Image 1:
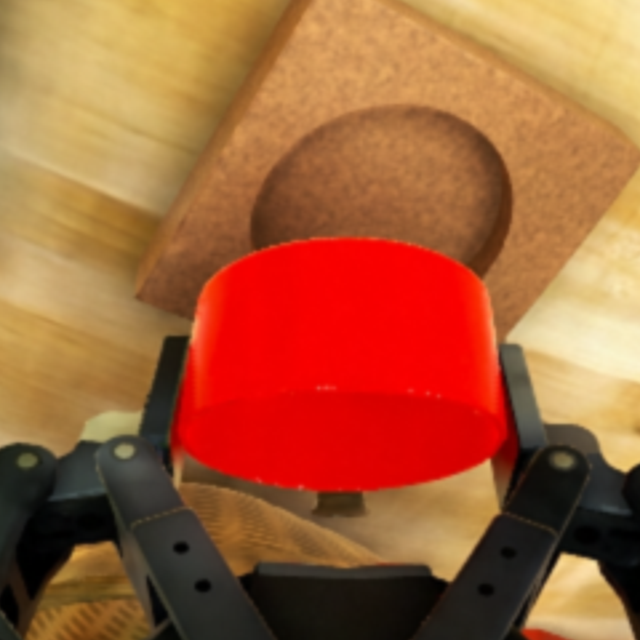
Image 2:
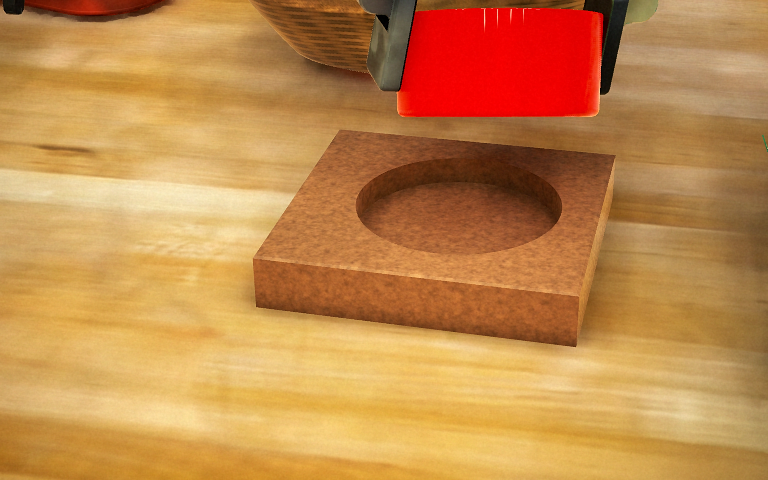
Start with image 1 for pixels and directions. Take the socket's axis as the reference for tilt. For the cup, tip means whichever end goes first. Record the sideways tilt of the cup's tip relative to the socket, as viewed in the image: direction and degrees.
Right, 13°

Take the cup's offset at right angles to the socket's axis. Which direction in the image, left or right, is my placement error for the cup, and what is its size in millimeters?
Left, 16.1 mm

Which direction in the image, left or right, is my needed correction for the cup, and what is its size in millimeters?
Right, 16.1 mm

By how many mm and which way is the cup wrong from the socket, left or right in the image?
16.1 mm left

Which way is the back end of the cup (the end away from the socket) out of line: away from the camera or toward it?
Away from the camera
